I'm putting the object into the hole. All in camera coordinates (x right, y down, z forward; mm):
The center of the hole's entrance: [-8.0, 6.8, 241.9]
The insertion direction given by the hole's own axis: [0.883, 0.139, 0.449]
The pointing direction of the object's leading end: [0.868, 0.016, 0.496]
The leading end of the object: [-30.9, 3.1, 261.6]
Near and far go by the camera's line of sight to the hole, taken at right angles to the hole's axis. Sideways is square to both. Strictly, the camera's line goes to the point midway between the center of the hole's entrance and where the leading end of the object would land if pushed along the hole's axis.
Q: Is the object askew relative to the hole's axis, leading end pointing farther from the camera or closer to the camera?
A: farther

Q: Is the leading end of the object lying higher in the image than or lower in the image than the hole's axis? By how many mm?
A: 1.0 mm higher

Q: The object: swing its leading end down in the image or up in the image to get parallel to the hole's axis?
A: down

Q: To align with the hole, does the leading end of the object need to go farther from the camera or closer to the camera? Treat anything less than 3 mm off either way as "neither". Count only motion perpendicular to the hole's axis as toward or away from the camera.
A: closer
